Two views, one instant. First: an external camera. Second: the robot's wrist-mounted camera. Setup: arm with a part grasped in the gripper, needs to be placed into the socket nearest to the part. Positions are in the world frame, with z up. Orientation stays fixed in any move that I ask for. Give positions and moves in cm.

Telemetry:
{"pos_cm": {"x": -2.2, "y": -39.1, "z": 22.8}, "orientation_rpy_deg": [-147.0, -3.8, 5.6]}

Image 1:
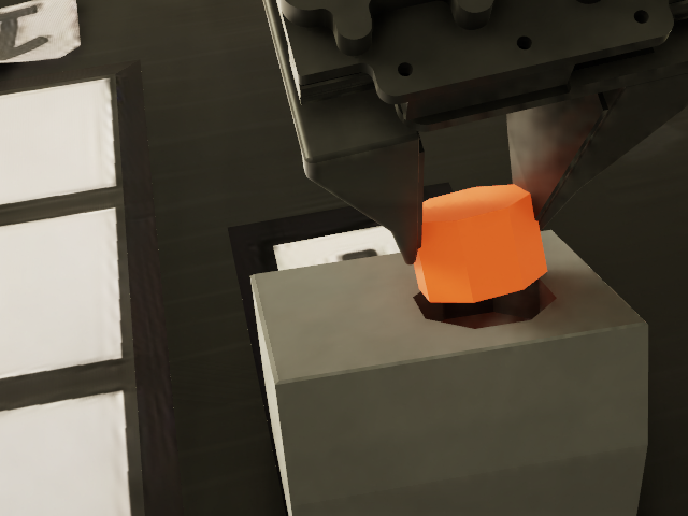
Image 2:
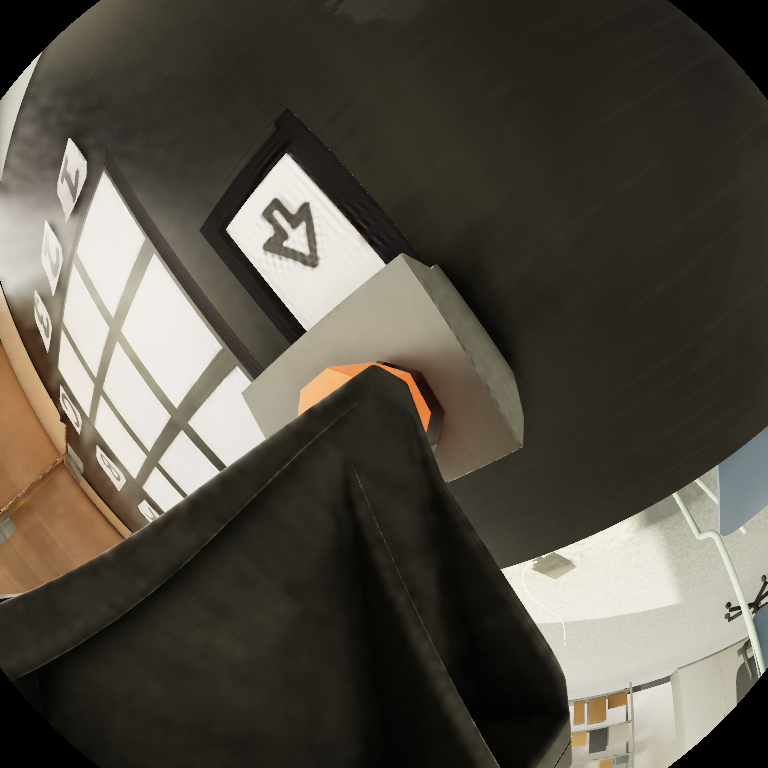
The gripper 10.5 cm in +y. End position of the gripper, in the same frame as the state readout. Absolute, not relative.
{"x": -2.2, "y": -28.6, "z": 22.8}
